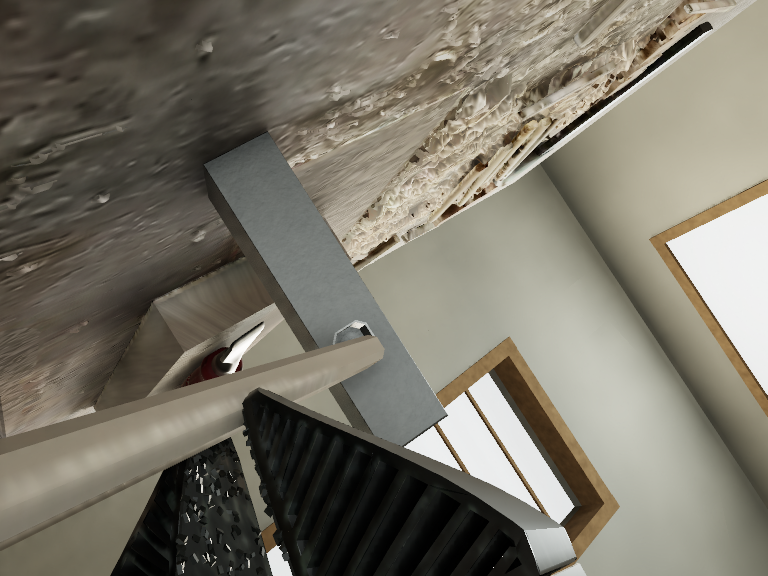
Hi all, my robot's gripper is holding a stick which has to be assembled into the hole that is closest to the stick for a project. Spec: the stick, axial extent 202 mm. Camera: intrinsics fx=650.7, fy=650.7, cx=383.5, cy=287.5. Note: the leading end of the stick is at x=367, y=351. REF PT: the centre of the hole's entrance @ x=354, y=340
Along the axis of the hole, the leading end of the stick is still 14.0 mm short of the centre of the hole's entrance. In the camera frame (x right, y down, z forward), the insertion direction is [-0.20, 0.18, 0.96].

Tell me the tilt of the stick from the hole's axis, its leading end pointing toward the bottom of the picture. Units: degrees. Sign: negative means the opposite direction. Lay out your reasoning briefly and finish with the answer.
Leading end at x=367, y=351
50 mm back along its center line: x=317, y=371
If it were straight, that would be at x=405, y=334
The difference has a component of 36.7 px toward the bottom of the picture
At about 4.27 px/mm, that's 36.7 / 4.27 = 8.6 mm
Its rear end leans asin(8.6 / 50) = 10° that way, so its leading end points toward the top of the picture
So: -10
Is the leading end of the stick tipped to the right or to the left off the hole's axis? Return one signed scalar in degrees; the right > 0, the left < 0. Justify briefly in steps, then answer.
Leading end at x=367, y=351
50 mm back along its center line: x=317, y=371
If it were straight, that would be at x=405, y=334
The difference has a component of 83.6 px to the left
At about 4.2 px/mm, that's 83.6 / 4.2 = 19.9 mm
Its rear end leans asin(19.9 / 50) = 23° that way, so its leading end points to the right
So: 23
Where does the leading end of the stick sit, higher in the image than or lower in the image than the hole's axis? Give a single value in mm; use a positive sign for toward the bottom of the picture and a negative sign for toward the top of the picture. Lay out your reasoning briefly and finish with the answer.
Leading end at x=367, y=351, hole at x=354, y=340
Gap along the axis ≈ 14.0 mm
Pushed straight in, it lands at x=359, y=355
Its miss has a component of 14.4 px toward the bottom of the picture
Scale that way ≈ 3.03 px/mm
Offset = 14.4 / 3.03 = 4.8 mm
So: 4.8
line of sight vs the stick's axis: 14 deg
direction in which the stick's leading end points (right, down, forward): [0.21, 0.01, 0.98]
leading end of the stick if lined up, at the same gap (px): x=361, y=336
